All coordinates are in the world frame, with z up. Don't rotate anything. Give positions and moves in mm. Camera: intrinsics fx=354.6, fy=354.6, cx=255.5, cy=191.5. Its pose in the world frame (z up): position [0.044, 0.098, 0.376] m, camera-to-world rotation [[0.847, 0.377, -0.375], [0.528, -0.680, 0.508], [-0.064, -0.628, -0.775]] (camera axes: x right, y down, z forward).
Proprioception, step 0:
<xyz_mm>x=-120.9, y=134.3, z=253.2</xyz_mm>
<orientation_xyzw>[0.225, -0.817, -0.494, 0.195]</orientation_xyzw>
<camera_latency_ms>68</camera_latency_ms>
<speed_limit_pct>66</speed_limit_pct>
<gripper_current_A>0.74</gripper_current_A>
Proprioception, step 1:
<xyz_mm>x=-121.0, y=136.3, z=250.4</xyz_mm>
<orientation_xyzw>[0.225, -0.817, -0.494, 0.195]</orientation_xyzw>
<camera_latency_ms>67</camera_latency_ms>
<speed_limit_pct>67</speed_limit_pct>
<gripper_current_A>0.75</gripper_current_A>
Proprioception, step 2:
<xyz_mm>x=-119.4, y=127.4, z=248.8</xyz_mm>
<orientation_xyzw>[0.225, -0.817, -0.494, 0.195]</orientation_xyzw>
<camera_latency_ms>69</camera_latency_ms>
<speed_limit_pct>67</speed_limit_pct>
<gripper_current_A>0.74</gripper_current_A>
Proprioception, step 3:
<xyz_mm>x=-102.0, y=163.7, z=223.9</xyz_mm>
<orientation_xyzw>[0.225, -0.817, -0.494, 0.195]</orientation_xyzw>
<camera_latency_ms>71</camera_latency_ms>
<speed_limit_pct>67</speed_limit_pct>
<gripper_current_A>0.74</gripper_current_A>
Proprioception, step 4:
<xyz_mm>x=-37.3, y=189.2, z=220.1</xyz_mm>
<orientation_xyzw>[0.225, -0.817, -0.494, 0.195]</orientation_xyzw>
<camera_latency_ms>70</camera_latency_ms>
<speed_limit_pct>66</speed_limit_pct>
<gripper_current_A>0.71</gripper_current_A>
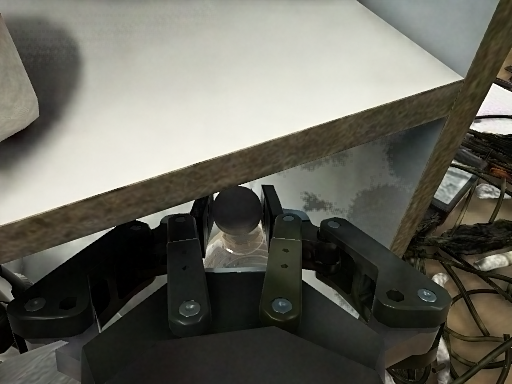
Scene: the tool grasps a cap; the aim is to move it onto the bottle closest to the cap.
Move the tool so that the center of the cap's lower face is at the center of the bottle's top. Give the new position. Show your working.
Now at x=-37.3, y=189.2, z=220.1
Move by x=2.3, y=-1.7, z=-9.6
x: -37.3 + 2.3 = -35.0
y: 189.2 - 1.7 = 187.5
z: 220.1 - 9.6 = 210.5
=> x=-35.0, y=187.5, z=210.5
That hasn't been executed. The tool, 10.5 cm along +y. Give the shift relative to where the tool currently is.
x=0.0, y=105.0, z=0.0
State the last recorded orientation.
[0.225, -0.817, -0.494, 0.195]
